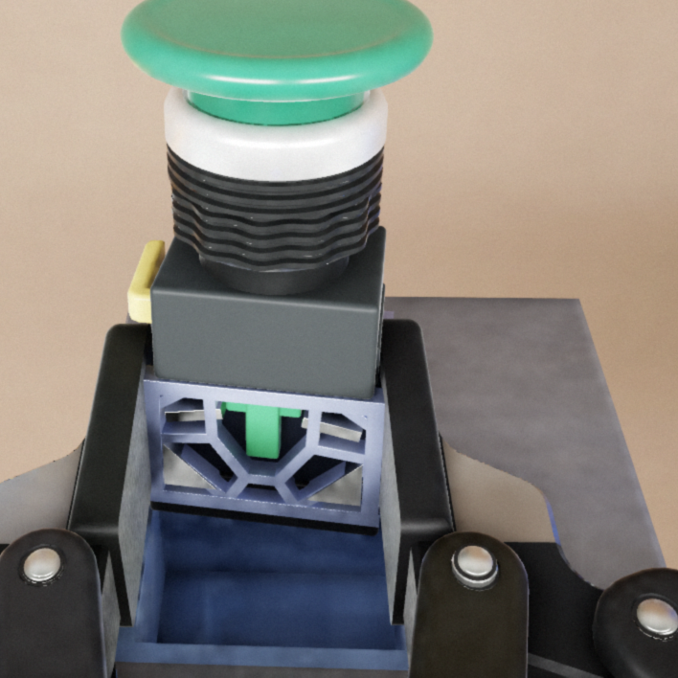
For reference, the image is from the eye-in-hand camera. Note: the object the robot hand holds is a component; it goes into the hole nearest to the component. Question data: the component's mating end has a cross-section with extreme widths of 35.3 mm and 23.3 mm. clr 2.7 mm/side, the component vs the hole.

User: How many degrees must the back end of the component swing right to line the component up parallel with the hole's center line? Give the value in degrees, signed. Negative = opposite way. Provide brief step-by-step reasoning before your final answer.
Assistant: Leading end at (271, 476)
50 mm back along its center line: (274, 199)
If it were straight, that would be at (266, 224)
The difference has a component of 9.0 px right
At about 7.36 px/mm, that's 9.0 / 7.36 = 1.2 mm
Its back end leans asin(1.2 / 50) = 1° that way, so its leading end points left
So: -1
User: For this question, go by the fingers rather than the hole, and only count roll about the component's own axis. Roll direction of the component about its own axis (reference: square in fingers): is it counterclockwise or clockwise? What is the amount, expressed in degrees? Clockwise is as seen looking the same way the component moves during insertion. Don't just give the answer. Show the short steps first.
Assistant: Across its leading end, its midline runs from (165, 464) to (381, 488)
Square in the fingers, that would run from (162, 474) to (381, 478)
So it's rolled about 8° clockwise
So: 8 degrees clockwise
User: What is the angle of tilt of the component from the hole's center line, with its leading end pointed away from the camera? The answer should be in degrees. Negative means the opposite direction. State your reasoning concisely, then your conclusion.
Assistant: Leading end at (271, 476)
50 mm back along its center line: (274, 199)
If it were straight, that would be at (266, 224)
The difference has a component of 28.4 px away from the camera
At about 4.3 px/mm, that's 28.4 / 4.3 = 6.6 mm
Its back end leans asin(6.6 / 50) = 8° that way, so its leading end points toward the camera
So: -8
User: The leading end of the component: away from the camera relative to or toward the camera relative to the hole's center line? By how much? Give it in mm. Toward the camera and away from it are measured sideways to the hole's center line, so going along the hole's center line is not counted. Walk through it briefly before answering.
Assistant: Leading end at (271, 476), hole at (273, 562)
Gap along the axis ≈ 9.1 mm
Pushed straight in, it lands at (272, 513)
Its miss has a component of 49.1 px away from the camera
Scale that way ≈ 5.21 px/mm
Offset = 49.1 / 5.21 = 9.4 mm
So: 9.4 mm away
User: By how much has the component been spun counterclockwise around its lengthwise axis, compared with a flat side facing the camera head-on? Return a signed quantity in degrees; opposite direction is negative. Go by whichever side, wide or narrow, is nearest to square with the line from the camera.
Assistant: -8
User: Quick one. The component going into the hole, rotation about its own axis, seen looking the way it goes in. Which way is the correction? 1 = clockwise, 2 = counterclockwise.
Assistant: 2
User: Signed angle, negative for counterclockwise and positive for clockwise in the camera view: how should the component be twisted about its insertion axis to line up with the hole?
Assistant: -6°
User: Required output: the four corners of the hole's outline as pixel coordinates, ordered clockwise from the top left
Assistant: (156, 486), (397, 491), (411, 650), (133, 642)
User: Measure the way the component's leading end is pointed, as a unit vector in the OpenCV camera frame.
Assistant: [0.00, 0.89, 0.45]
